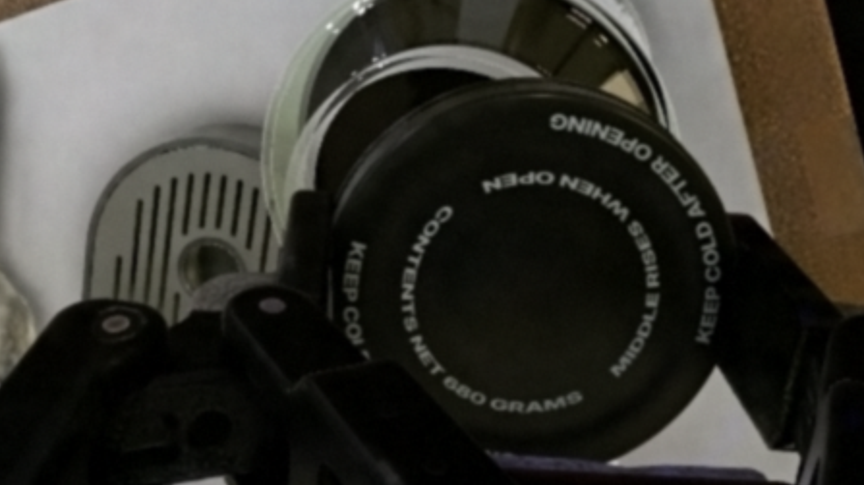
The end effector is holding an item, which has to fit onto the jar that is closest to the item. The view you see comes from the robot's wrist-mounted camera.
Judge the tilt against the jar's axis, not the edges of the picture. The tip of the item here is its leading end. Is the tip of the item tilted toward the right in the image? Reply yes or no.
no
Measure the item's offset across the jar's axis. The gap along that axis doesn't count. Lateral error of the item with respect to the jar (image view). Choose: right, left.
Right
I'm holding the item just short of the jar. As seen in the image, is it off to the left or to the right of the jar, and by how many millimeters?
To the right, 16.4 mm
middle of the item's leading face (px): (519, 274)
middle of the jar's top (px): (439, 217)
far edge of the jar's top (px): (393, 358)
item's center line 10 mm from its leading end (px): (531, 297)
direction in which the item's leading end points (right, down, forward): [0.00, -0.23, 0.97]
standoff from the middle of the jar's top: 13.8 mm
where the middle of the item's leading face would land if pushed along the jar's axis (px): (525, 247)
